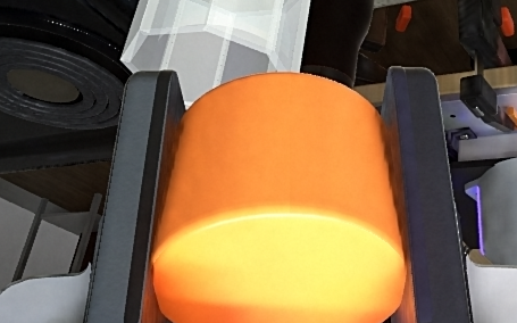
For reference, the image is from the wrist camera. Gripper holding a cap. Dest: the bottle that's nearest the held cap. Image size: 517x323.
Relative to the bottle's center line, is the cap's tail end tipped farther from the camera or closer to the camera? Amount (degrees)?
18 degrees closer
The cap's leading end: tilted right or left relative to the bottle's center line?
Left
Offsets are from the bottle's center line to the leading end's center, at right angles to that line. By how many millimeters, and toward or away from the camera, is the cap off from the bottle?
2.7 mm away from the camera.
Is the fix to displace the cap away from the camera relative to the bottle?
No
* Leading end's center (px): [282, 145]
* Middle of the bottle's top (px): [209, 73]
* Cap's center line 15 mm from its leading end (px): [281, 236]
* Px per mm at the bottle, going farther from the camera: 3.3
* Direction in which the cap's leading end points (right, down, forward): [-0.04, -0.65, 0.76]
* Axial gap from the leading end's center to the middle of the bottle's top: 7.8 mm
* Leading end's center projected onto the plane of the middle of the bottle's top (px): [290, 98]
